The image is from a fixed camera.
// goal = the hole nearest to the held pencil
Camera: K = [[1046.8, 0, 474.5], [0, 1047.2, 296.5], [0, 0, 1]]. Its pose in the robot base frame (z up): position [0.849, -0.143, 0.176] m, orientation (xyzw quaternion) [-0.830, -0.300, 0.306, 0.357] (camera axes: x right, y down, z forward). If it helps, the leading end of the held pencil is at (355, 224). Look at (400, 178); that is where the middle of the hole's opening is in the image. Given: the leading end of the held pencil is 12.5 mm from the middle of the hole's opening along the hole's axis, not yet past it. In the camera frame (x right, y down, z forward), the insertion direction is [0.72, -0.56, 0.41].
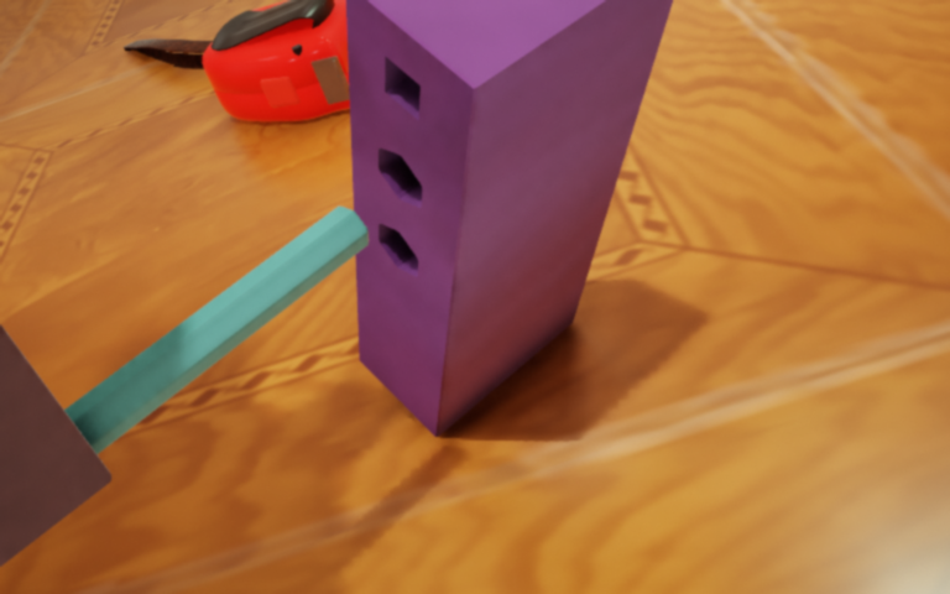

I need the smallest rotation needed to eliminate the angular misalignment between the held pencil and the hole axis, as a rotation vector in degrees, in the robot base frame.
[-2, 0, -1]

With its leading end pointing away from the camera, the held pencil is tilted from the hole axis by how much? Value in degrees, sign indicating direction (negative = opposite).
0
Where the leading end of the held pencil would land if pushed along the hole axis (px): (406, 188)
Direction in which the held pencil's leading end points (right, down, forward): [0.70, -0.59, 0.40]

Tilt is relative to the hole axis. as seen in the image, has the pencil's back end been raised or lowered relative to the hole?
it's been lowered.
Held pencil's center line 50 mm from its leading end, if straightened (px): (121, 388)
